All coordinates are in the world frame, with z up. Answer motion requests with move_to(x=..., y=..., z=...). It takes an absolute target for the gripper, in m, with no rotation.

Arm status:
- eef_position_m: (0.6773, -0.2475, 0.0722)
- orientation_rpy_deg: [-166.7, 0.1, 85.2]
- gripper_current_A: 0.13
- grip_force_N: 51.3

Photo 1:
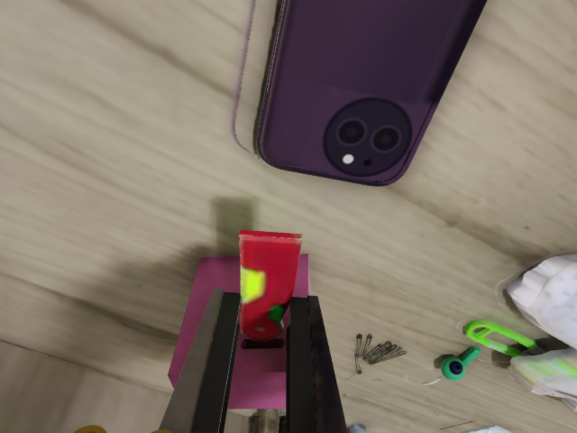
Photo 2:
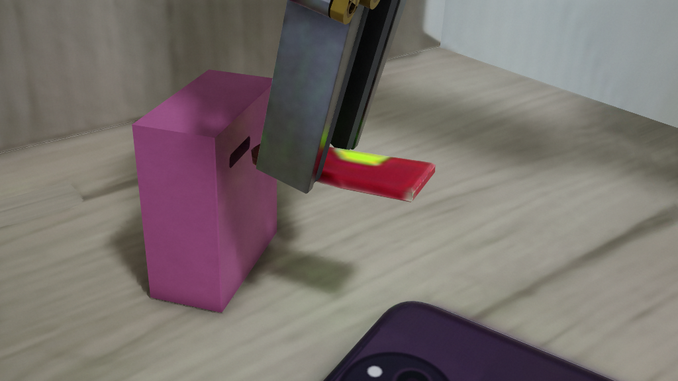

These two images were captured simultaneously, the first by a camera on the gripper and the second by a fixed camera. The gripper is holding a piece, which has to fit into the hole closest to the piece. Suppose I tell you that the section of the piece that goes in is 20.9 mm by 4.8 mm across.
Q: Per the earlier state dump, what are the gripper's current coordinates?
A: (0.6773, -0.2475, 0.0722)
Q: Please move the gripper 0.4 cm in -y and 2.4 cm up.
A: move_to(x=0.6773, y=-0.2515, z=0.0962)
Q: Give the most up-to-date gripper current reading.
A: 0.13 A
